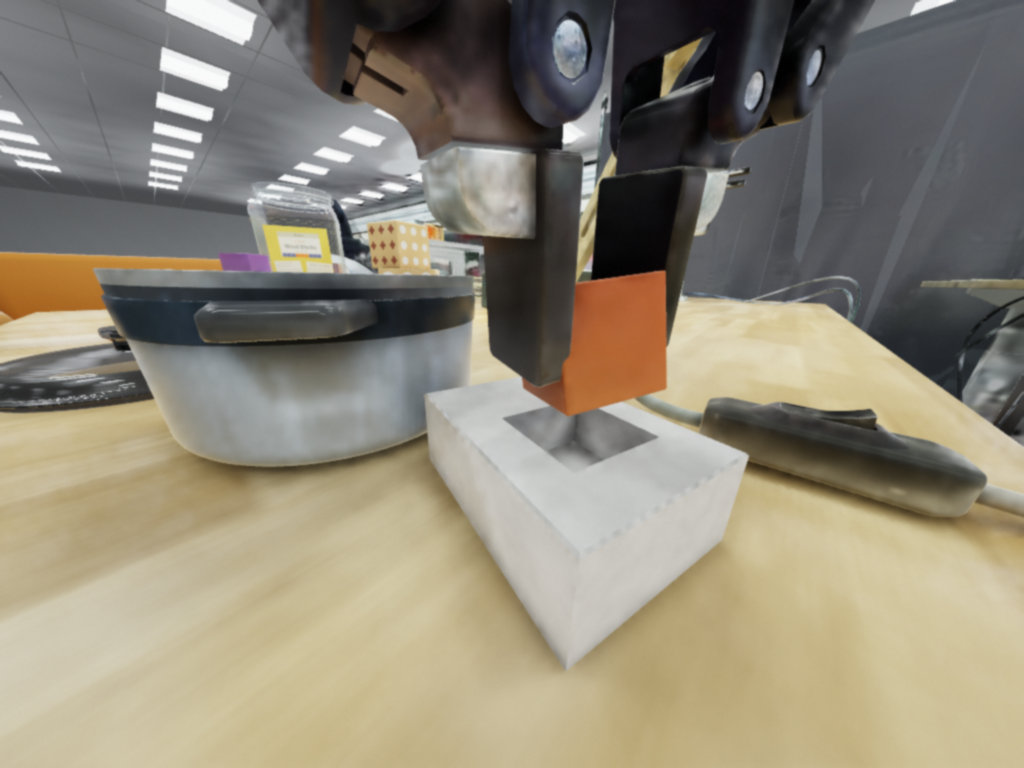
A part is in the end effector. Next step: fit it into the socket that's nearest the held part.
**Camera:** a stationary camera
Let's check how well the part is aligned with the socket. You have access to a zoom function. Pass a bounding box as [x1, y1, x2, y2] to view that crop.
[440, 230, 720, 510]
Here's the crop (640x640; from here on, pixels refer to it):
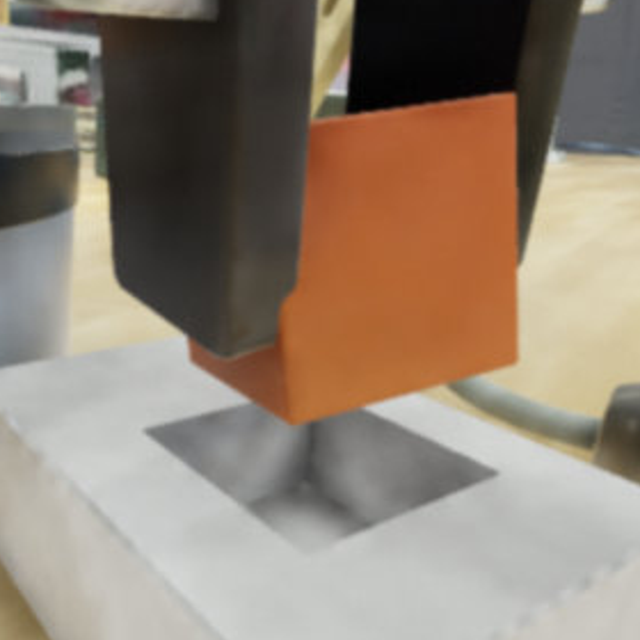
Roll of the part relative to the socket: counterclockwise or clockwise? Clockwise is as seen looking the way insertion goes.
Clockwise
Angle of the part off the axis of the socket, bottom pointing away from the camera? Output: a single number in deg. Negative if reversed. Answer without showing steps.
-1
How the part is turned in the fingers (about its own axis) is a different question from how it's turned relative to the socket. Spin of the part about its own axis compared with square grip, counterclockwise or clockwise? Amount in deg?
Clockwise, 11 degrees
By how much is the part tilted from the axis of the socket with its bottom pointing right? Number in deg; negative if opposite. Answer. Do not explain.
+10
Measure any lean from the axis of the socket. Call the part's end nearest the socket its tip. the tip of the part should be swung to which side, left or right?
left
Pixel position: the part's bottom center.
(337, 364)
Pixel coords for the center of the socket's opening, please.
(311, 450)
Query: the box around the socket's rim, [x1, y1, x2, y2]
[140, 385, 502, 554]
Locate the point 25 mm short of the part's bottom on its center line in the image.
(317, 127)
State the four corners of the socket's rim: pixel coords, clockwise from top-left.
(140, 429), (315, 385), (502, 473), (305, 554)
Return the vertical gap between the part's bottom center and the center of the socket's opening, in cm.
1.01 cm
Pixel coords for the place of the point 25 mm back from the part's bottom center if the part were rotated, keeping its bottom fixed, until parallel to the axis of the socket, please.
(363, 124)
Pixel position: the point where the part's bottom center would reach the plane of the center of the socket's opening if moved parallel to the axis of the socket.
(328, 447)
